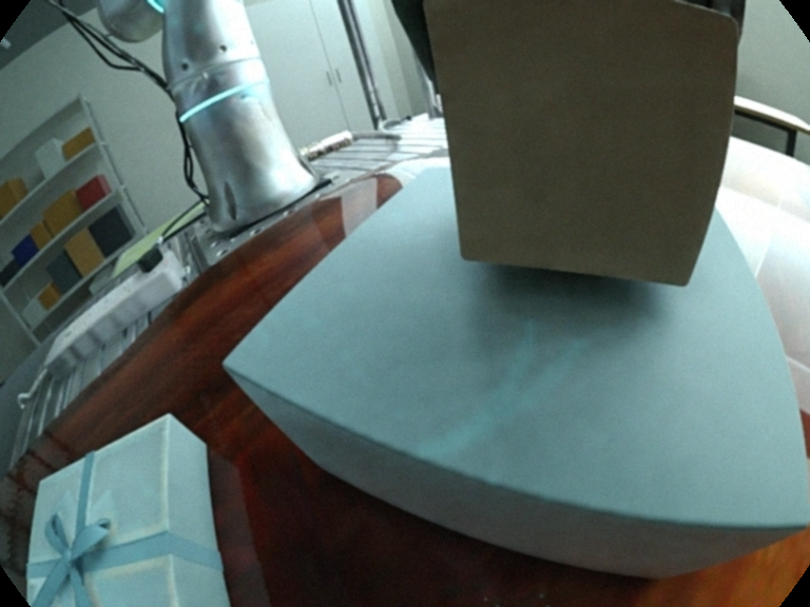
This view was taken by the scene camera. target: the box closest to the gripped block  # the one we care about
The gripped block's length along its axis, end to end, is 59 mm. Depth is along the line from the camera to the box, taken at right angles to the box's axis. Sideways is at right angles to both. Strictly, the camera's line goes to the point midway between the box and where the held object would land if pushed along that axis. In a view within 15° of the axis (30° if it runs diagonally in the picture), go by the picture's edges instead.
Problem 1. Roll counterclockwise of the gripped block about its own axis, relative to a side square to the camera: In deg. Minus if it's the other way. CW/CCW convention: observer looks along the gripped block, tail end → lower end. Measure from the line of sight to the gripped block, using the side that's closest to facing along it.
+5.6
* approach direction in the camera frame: [0.23, 0.75, 0.62]
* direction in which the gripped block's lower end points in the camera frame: [0.18, 0.73, 0.66]
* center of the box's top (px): (541, 242)

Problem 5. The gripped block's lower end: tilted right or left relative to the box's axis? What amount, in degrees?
left, 3.6 deg

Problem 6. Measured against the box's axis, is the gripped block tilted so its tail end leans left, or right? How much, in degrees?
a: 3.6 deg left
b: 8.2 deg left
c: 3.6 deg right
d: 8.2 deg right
c
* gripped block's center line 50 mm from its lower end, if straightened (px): (563, 38)
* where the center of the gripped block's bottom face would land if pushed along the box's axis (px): (572, 240)

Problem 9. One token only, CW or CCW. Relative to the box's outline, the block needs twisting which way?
CW
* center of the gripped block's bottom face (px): (573, 216)
